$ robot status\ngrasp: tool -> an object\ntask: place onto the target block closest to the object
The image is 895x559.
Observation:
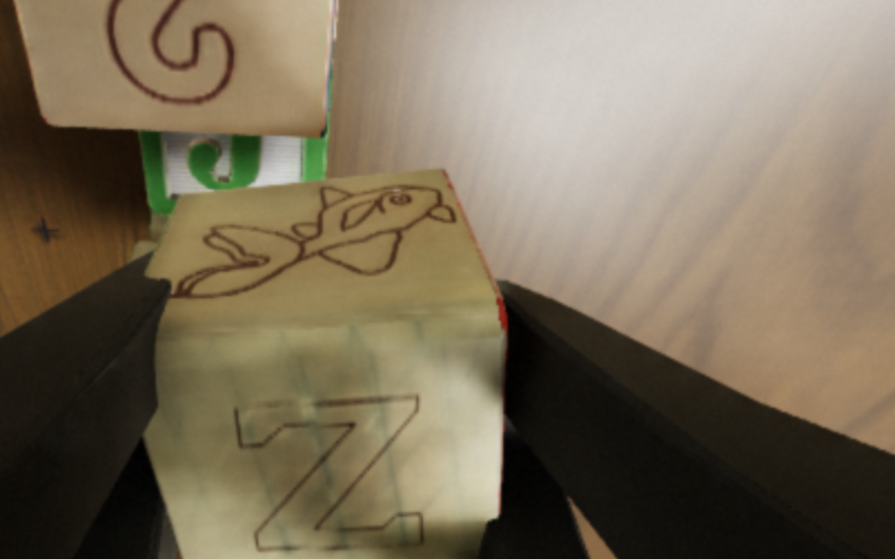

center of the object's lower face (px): [324, 285]
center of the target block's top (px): [233, 144]
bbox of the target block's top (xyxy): [124, 47, 335, 225]
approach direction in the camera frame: [0.02, -0.63, 0.77]
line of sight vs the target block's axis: 31 degrees
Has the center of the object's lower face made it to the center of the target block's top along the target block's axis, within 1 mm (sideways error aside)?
no
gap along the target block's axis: 30.6 mm
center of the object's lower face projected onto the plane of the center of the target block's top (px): [324, 158]
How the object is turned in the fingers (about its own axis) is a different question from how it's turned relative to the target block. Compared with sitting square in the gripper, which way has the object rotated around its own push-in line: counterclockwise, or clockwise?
It has rotated counterclockwise, by 9 degrees.
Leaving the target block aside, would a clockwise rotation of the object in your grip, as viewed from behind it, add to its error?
No
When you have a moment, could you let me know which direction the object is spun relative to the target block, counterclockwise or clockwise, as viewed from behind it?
Counterclockwise
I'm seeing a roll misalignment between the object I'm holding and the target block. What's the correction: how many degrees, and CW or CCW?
9° CW
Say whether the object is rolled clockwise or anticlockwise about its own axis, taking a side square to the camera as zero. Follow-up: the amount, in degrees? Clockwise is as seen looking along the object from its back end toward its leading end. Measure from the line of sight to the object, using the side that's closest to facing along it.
anticlockwise, 5 degrees
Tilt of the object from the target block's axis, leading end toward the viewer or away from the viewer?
away
